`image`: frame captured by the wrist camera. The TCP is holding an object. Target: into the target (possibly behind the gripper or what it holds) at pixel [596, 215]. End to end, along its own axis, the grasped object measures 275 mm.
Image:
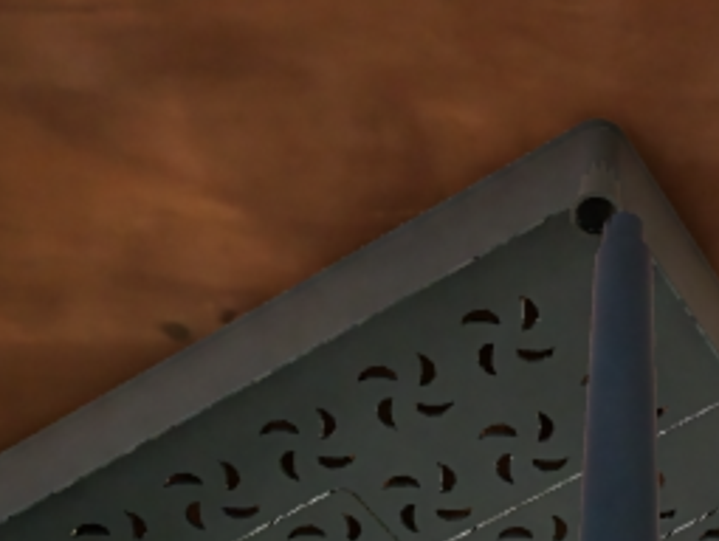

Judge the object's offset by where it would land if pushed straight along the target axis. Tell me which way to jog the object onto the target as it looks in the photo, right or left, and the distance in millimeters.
Left, 8.3 millimeters
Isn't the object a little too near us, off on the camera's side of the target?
Yes
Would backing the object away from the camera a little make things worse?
No
